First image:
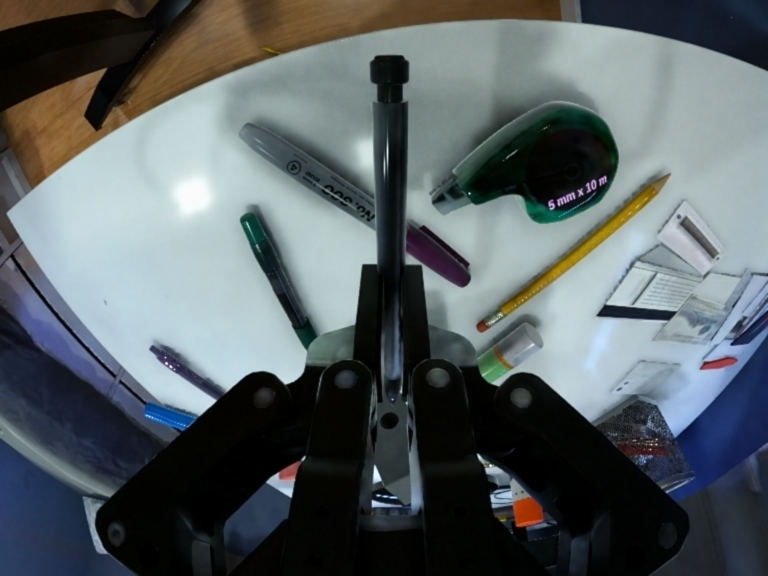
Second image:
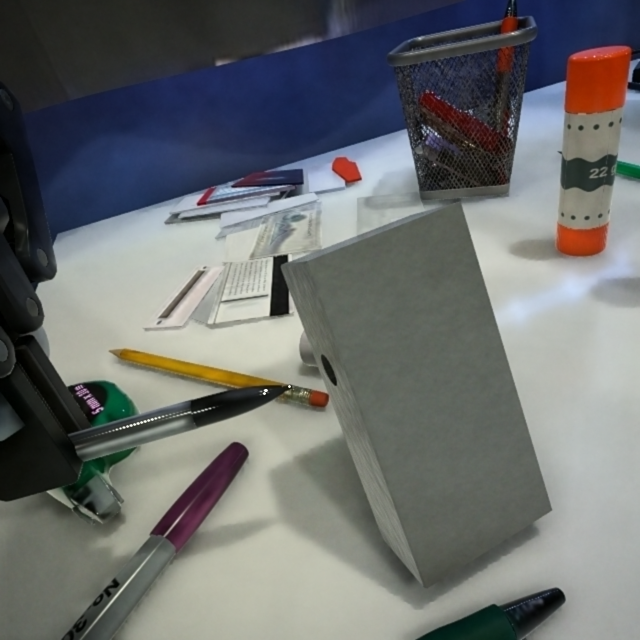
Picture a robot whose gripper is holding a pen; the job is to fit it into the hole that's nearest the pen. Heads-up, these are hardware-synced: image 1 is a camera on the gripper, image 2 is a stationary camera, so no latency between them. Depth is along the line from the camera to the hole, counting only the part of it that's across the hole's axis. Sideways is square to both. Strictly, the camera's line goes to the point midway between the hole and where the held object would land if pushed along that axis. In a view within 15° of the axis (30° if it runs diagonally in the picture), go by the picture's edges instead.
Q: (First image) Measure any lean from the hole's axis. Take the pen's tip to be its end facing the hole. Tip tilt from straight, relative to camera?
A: 6° away from the camera.
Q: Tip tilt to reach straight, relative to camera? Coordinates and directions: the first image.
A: 6° toward the camera.
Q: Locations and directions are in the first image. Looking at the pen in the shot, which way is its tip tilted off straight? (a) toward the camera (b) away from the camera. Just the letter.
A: b
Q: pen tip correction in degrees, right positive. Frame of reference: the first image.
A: 13
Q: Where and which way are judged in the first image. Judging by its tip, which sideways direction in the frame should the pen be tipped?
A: Right
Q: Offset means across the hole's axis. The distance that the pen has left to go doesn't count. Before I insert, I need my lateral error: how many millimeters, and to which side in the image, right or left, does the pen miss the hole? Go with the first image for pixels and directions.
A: 5.6 mm, right
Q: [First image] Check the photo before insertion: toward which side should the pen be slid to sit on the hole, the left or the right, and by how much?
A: The left, 5.6 mm
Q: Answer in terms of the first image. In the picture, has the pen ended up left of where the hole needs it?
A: No
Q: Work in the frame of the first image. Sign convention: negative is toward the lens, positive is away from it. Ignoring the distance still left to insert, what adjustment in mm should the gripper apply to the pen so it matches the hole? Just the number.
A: -1.2
